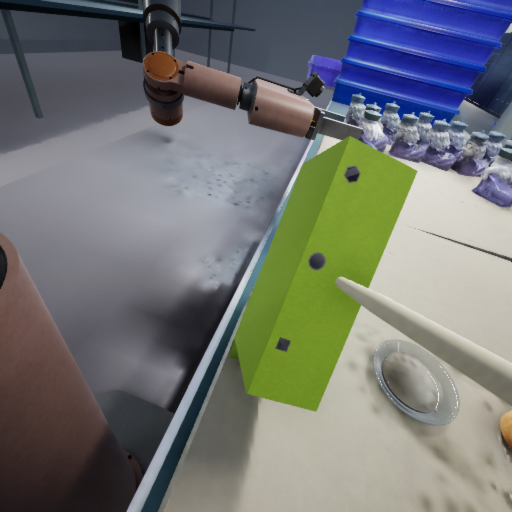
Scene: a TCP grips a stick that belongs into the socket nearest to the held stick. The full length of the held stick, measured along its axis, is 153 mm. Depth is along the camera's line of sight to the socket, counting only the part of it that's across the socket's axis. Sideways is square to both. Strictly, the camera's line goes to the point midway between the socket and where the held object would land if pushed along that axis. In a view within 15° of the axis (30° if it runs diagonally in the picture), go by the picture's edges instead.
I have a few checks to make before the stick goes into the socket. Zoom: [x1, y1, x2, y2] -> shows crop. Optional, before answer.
[280, 200, 410, 330]
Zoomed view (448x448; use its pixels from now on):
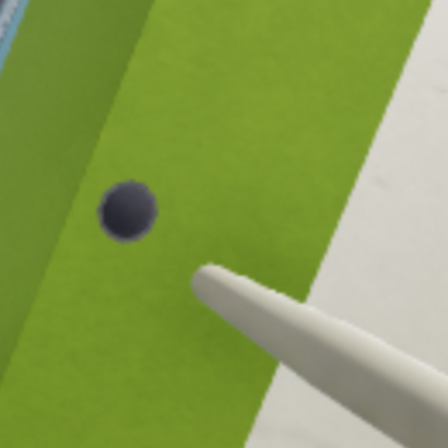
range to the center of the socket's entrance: 9.9 cm

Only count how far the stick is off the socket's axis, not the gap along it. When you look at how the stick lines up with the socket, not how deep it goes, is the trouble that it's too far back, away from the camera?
Yes
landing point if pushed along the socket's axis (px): [127, 243]
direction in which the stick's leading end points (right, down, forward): [-0.18, -0.19, 0.97]

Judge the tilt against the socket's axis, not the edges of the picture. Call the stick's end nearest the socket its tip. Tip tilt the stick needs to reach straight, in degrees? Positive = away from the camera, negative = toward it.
+2°
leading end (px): [206, 281]
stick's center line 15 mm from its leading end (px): [307, 341]

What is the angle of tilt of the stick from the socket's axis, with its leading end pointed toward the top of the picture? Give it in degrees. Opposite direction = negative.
+3

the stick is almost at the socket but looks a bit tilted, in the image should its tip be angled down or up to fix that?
its tip should be angled down.
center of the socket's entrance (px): [127, 211]
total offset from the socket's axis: 3 mm
